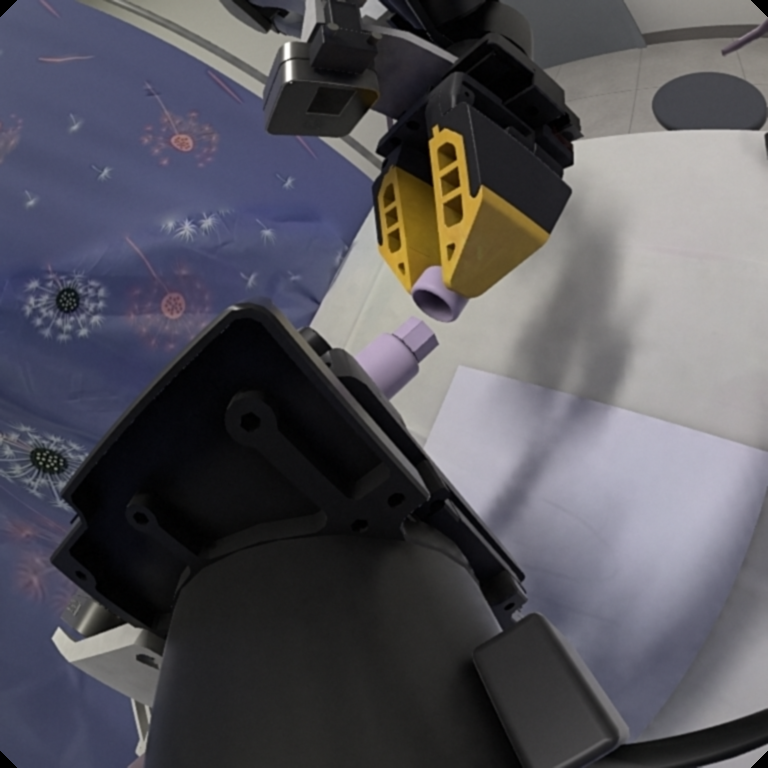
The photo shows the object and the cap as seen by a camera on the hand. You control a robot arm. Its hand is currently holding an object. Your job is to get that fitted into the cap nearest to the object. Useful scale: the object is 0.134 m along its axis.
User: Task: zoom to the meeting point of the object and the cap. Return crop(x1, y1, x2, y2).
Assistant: crop(310, 250, 480, 420)
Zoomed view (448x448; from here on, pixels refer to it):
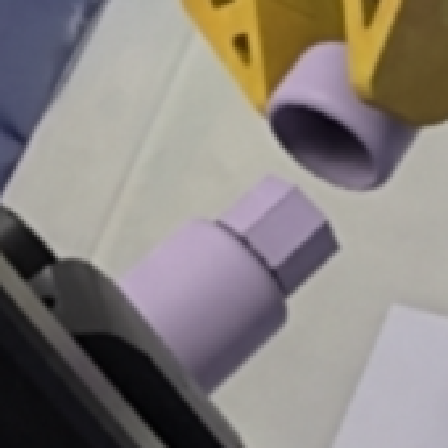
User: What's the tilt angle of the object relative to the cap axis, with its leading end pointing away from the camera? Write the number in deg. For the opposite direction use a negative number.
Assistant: -4
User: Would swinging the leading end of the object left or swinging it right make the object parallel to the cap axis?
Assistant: Left
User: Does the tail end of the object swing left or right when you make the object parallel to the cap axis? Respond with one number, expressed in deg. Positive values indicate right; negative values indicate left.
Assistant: 12
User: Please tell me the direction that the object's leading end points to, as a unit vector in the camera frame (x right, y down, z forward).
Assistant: [0.72, -0.67, 0.18]
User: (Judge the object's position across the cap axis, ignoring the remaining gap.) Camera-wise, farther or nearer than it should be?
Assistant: Farther
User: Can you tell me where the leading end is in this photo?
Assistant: (300,216)
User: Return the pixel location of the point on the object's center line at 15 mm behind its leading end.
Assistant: (230,279)
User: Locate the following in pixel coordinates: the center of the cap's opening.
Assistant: (323,147)
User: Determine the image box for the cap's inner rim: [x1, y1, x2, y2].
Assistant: [271, 103, 377, 188]
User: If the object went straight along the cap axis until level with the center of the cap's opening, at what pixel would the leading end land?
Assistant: (325,180)
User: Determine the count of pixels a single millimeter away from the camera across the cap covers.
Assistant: 3.2
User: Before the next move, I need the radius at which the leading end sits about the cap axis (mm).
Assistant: 9
